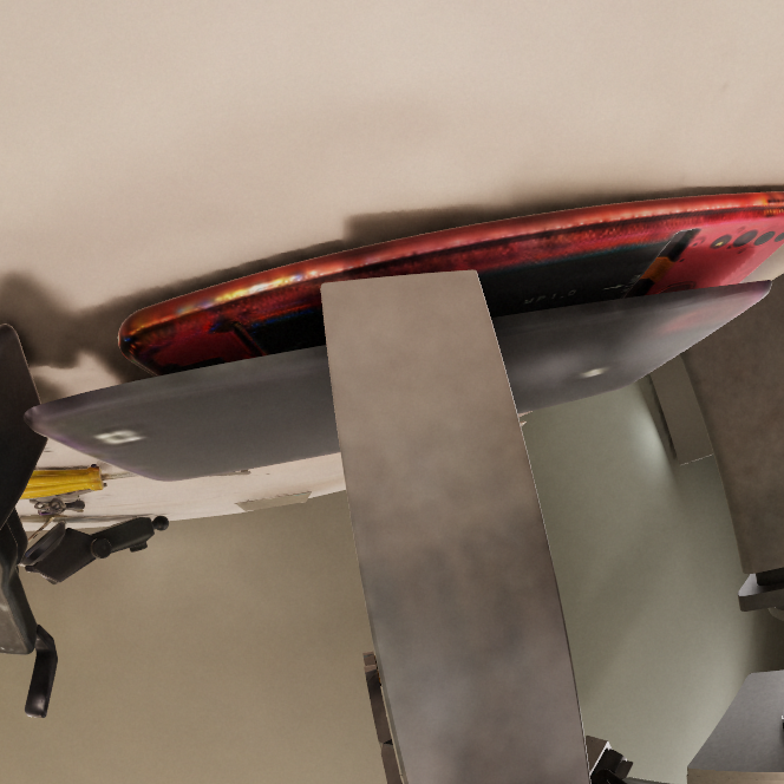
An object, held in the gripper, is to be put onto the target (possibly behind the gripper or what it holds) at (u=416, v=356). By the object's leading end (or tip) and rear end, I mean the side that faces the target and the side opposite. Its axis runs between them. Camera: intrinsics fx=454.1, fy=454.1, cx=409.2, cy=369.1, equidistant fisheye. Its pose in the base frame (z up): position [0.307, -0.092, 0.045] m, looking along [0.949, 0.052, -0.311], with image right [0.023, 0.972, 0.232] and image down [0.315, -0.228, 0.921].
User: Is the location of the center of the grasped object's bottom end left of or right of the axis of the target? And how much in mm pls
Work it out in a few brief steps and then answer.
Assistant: Leading end at (430, 397), target at (416, 356)
Gap along the axis ≈ 9.6 mm
Pushed straight on, it lands at (420, 360)
Its miss has a component of 2.6 px right
Scale that way ≈ 4.2 px/mm
Offset = 2.6 / 4.2 = 0.6 mm
Answer: right, 0.6 mm
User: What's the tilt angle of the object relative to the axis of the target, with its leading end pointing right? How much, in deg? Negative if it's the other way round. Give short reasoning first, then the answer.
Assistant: Leading end at (430, 397)
10 mm back along its center line: (440, 438)
If it were straight, that would be at (440, 438)
The difference has a component of 0.3 px left
At about 4.35 px/mm, that's 0.3 / 4.35 = 0.1 mm
Its rear end leans asin(0.1 / 10) = 1° that way, so its leading end points right
Answer: 1
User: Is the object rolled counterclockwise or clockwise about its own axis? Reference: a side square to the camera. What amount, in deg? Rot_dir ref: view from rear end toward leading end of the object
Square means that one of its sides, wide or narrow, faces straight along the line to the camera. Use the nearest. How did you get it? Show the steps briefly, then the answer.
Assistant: Across its leading end, its midline runs from (95, 457) to (690, 342)
Square to the camera, that would run from (133, 468) to (723, 317)
So it's rolled about 12° clockwise
Answer: clockwise, 12°
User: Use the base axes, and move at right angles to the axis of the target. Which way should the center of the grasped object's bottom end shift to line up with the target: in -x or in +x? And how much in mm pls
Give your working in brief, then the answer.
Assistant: Move right ≈ -0.6 mm, along [-0.08, 1.00, 0.00]
Move away from the camera ≈ -3.1 mm, along [1.00, 0.08, 0.00]
x: -0.6 × -0.08 + -3.1 × 1.0 = -3.1 mm
Answer: -x, 3.1 mm
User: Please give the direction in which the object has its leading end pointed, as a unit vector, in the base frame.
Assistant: [0.00, 0.01, -1.00]
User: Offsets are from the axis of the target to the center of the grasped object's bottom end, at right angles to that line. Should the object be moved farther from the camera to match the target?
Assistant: No
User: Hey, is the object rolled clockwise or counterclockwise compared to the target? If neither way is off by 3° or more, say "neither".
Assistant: clockwise
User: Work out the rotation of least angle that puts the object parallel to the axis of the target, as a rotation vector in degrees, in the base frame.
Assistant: [0, 0, 0]
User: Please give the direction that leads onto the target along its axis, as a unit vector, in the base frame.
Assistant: [0.00, 0.00, -1.00]
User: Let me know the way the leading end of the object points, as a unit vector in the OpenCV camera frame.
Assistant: [-0.23, -0.92, 0.31]
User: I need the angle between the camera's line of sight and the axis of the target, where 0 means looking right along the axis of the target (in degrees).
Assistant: 71°
